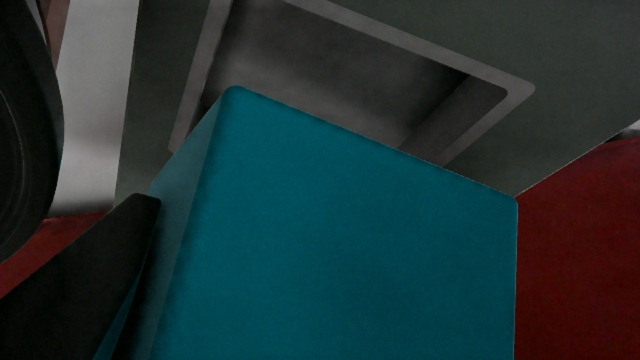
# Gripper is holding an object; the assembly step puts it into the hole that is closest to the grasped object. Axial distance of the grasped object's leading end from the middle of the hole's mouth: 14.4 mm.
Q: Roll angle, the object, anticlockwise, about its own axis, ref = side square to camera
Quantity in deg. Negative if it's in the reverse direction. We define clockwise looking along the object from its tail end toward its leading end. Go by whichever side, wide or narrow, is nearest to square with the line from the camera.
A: -23
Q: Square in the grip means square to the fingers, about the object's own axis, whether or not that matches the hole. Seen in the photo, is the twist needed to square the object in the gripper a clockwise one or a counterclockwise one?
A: It's a counterclockwise twist.
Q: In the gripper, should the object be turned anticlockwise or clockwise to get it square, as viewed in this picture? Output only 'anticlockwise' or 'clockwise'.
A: anticlockwise
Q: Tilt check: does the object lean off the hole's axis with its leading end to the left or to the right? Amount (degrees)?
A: right, 1°
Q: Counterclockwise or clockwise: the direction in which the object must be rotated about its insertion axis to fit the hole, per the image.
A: counterclockwise
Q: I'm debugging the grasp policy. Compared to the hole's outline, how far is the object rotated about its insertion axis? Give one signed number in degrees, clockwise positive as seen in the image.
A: 8°
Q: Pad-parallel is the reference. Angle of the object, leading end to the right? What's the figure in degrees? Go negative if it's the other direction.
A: 1
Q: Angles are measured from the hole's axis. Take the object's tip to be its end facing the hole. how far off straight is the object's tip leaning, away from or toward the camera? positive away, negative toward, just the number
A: -11°
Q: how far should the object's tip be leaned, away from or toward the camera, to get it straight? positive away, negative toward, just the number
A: +11°
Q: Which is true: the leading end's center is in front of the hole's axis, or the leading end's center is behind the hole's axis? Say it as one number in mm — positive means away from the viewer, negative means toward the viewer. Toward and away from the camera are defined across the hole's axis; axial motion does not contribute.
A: -3.1
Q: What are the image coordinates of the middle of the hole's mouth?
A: (322, 124)
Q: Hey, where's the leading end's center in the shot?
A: (311, 185)
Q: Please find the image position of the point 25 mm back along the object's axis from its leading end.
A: (275, 355)
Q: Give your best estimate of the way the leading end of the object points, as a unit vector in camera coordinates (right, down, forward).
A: [0.19, -0.91, 0.37]
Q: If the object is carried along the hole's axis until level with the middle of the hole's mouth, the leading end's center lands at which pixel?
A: (325, 113)
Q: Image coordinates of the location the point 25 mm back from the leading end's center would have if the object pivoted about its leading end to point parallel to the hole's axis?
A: (279, 351)
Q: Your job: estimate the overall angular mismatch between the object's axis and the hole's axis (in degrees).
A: 11°
